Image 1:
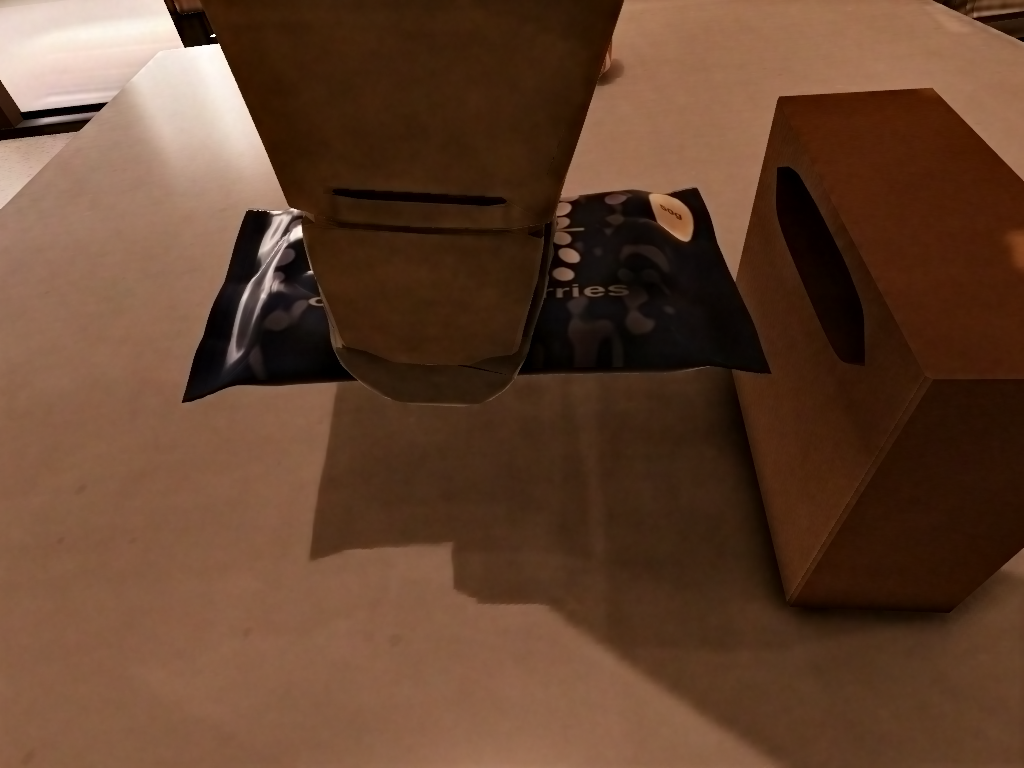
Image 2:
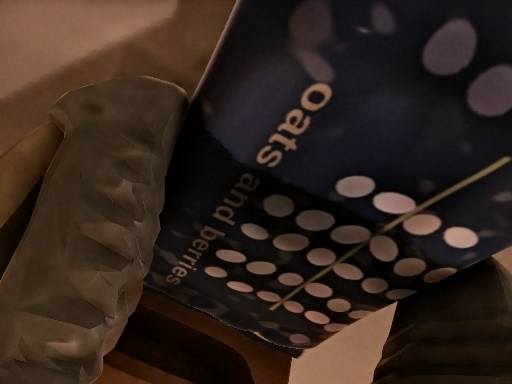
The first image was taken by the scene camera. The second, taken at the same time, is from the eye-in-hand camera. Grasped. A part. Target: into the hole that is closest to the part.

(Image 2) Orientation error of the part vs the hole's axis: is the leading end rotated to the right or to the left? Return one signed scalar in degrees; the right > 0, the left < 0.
4.4
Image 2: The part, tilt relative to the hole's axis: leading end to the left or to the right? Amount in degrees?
4.4° right
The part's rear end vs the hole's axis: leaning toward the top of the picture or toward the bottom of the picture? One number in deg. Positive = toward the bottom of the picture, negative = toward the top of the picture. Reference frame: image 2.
1.2
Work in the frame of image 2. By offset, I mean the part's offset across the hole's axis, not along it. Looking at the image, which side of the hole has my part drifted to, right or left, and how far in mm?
Right, 5.3 mm
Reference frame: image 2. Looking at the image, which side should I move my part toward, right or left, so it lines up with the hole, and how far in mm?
Left, 5.3 mm
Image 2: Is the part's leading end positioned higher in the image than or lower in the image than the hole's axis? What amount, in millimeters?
4.8 mm higher
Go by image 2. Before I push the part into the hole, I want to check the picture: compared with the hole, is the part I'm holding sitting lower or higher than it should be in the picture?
higher
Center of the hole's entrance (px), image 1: [812, 251]
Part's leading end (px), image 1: [730, 265]
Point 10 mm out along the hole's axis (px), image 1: [762, 252]
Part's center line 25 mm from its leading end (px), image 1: [618, 269]
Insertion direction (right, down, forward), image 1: [0.99, 0.00, -0.12]
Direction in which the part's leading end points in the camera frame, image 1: [1.00, -0.03, -0.04]
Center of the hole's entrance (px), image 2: [166, 343]
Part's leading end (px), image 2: [203, 316]
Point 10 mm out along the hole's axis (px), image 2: [179, 334]
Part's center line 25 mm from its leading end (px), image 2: [237, 286]
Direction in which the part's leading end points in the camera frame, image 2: [-0.45, 0.54, 0.71]
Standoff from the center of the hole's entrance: 15.0 mm
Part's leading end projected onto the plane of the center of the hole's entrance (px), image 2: [184, 331]
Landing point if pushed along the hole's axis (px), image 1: [800, 263]
